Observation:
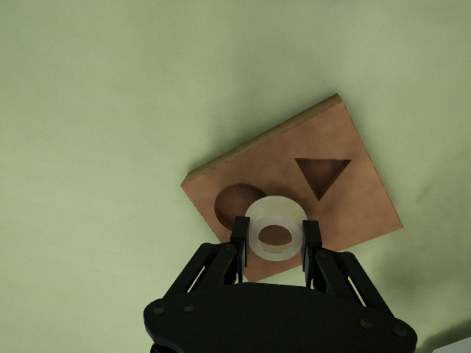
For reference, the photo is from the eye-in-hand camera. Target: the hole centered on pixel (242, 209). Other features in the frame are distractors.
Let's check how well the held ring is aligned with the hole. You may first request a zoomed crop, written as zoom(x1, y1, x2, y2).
zoom(140, 100, 390, 350)
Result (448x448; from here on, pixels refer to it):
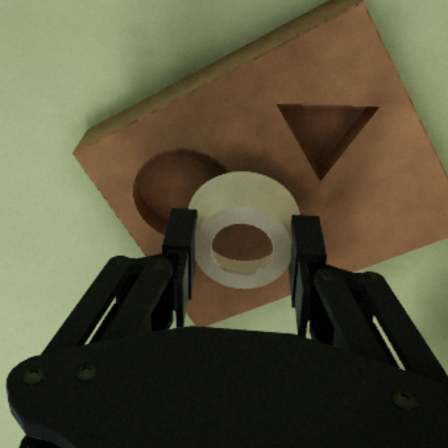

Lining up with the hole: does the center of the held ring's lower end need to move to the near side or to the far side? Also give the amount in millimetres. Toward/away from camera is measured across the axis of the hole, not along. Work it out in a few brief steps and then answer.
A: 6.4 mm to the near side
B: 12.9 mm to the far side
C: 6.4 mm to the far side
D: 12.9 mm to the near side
Leading end at (242,220), hole at (184,196)
Gap along the axis ≈ 19.7 mm
Pushed straight in, it lands at (244,189)
Its miss has a component of 15.7 px to the near side
Scale that way ≈ 2.45 px/mm
Offset = 15.7 / 2.45 = 6.4 mm
Answer: C

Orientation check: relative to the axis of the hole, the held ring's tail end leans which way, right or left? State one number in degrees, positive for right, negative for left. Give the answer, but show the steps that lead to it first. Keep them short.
Leading end at (242,220)
10 mm back along its center line: (242,238)
If it were straight, that would be at (242,238)
The difference has a component of 0.4 px right
At about 3.33 px/mm, that's 0.4 / 3.33 = 0.1 mm
Its tail end leans asin(0.1 / 10) = 1° that way, so its leading end points left
Answer: 1

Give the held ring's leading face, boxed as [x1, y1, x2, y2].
[187, 170, 300, 265]

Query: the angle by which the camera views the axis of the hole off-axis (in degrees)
32°

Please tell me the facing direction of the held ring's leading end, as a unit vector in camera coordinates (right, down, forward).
[0.13, -0.43, 0.90]

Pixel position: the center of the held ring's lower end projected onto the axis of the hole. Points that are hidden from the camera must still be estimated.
(177,227)

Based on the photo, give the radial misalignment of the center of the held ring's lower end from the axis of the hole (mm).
21.5 mm
